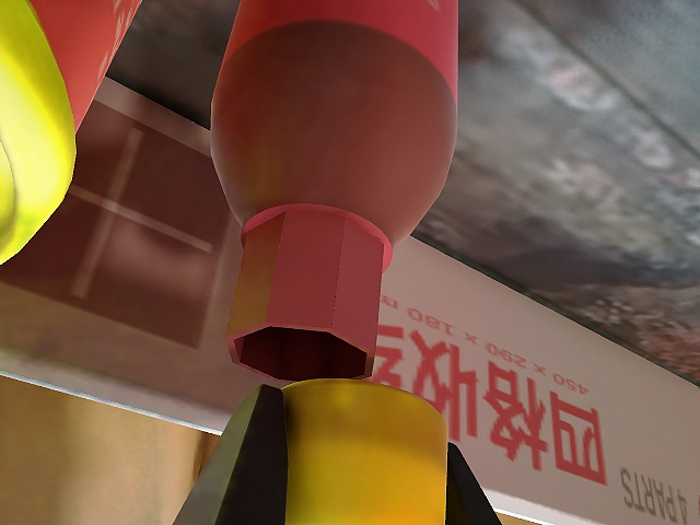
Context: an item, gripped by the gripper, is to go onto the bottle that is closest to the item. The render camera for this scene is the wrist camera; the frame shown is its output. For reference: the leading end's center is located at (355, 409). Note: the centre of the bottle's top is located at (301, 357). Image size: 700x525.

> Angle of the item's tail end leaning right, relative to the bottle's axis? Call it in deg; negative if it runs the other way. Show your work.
Leading end at (355, 409)
10 mm back along its center line: (349, 464)
If it were straight, that would be at (350, 464)
The difference has a component of 1.2 px left
At about 5.63 px/mm, that's 1.2 / 5.63 = 0.2 mm
Its tail end leans asin(0.2 / 10) = 1° that way, so its leading end points right
Final answer: -1

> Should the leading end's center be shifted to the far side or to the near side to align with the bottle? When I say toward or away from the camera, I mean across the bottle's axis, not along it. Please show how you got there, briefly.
Leading end at (355, 409), bottle at (301, 357)
Gap along the axis ≈ 6.7 mm
Pushed straight on, it lands at (358, 376)
Its miss has a component of 11.7 px to the far side
Scale that way ≈ 2.07 px/mm
Offset = 11.7 / 2.07 = 5.7 mm
Final answer: Near side

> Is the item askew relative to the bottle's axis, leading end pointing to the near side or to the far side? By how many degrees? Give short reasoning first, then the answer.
If it were straight, the item would be seen about 71° from end-on
It's seen about 71° from end-on
Its tail end leans 71 - 71 = 0°
Final answer: 0°

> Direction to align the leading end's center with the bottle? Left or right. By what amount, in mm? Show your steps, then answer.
Leading end at (355, 409), bottle at (301, 357)
Gap along the axis ≈ 6.7 mm
Pushed straight on, it lands at (358, 376)
Its miss has a component of 59.4 px right
Scale that way ≈ 5.33 px/mm
Offset = 59.4 / 5.33 = 11.1 mm
Final answer: Left, 11.1 mm
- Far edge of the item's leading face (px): (349, 435)
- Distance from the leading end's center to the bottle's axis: 12.5 mm
